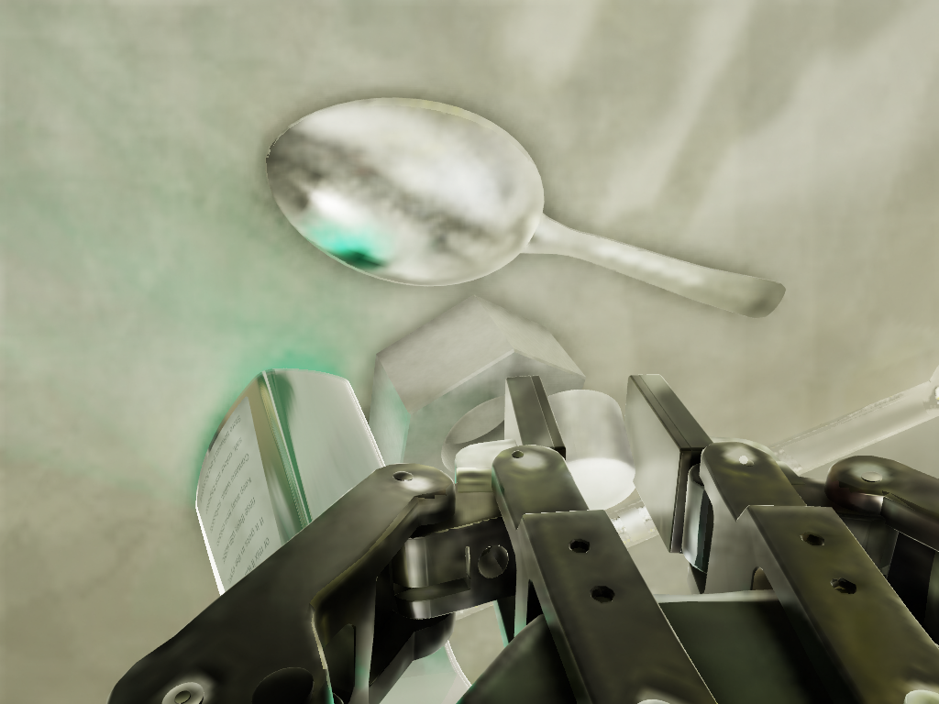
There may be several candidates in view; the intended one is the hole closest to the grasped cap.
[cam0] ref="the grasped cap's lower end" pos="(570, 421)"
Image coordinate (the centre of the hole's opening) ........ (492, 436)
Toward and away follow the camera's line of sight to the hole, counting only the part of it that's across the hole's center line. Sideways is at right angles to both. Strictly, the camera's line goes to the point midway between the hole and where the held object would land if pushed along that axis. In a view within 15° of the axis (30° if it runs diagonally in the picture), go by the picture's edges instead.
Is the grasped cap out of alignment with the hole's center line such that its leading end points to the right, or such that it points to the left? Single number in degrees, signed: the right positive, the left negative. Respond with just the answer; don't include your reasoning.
20

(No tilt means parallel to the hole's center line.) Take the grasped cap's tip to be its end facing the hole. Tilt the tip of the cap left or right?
Left
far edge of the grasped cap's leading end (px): (584, 446)
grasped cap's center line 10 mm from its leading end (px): (578, 457)
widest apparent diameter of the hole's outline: 111 px
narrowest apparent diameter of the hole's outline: 64 px
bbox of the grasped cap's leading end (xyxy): [519, 389, 620, 450]
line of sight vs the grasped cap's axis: 55°
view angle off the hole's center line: 55°
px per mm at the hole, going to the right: 4.3
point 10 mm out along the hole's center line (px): (512, 467)
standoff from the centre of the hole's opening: 6 mm
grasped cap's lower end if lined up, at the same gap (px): (504, 456)
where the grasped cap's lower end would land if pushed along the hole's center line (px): (556, 402)
